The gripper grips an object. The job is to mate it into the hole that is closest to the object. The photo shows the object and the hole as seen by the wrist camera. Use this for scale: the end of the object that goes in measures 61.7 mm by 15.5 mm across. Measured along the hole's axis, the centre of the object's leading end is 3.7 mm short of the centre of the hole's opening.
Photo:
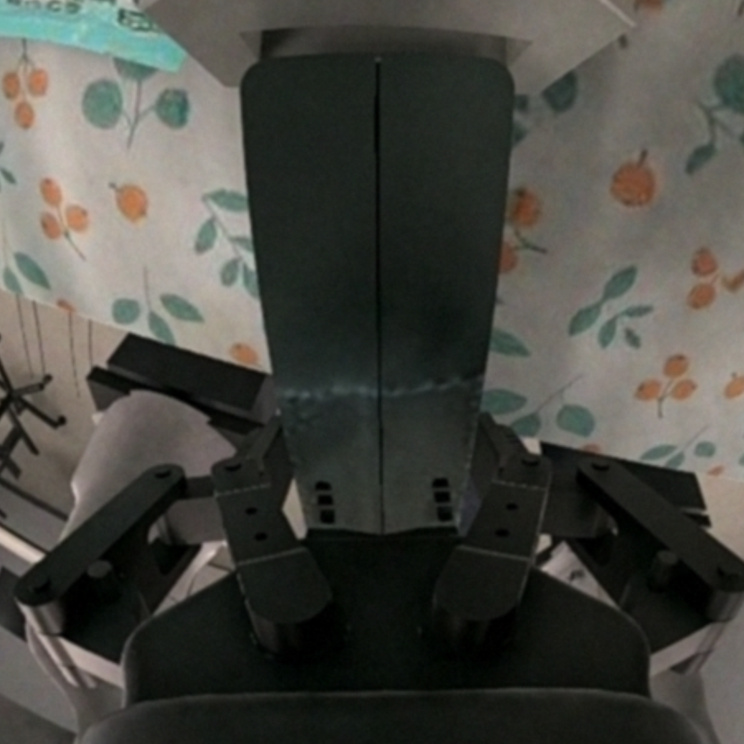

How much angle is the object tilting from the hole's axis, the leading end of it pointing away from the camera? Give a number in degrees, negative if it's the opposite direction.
-16
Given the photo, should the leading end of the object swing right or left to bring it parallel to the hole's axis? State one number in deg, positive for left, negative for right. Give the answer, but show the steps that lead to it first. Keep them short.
Leading end at [377, 55]
50 mm back along its center line: [377, 251]
If it were straight, that would be at [373, 262]
The difference has a component of 4.0 px right
At about 4.07 px/mm, that's 4.0 / 4.07 = 1.0 mm
Its rear end leans asin(1.0 / 50) = 1° that way, so its leading end points left
=> -1
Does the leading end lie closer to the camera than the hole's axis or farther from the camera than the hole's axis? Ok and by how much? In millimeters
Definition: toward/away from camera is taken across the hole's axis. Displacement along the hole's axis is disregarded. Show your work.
Leading end at [377, 55], hole at [385, 42]
Gap along the axis ≈ 3.7 mm
Pushed straight in, it lands at [377, 42]
Its miss has a component of 0.2 px closer to the camera
Scale that way ≈ 1.66 px/mm
Offset = 0.2 / 1.66 = 0.1 mm
=> closer, 0.1 mm
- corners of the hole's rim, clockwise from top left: [238, 32], [533, 41], [508, 68], [258, 62]
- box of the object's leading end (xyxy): [250, 59, 504, 65]
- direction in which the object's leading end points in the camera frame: [0.01, -0.85, -0.52]
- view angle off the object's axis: 83°
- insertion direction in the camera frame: [0.02, -0.96, -0.26]
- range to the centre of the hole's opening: 10.9 cm
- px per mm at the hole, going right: 4.3
